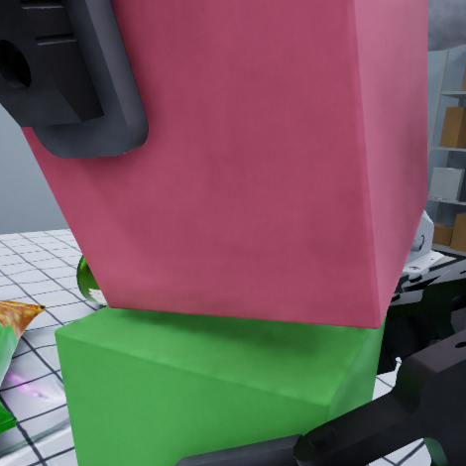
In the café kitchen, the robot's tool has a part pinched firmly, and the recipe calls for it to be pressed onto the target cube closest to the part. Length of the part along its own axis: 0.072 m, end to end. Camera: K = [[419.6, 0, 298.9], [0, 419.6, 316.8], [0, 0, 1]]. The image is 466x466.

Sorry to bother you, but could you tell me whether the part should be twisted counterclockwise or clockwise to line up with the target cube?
Counterclockwise
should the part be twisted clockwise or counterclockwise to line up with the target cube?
counterclockwise
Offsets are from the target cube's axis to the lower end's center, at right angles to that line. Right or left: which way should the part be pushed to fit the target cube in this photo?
It should be pushed to the left.
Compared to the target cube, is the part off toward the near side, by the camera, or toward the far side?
Toward the far side, 5 mm.
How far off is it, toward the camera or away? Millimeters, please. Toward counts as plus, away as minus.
-5 mm
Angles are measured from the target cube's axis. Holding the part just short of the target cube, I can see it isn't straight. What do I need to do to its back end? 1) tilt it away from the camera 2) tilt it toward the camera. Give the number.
1
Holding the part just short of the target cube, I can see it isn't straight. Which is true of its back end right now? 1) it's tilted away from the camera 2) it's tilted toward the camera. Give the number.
2
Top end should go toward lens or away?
away
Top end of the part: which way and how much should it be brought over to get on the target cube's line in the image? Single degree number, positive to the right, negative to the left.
15°
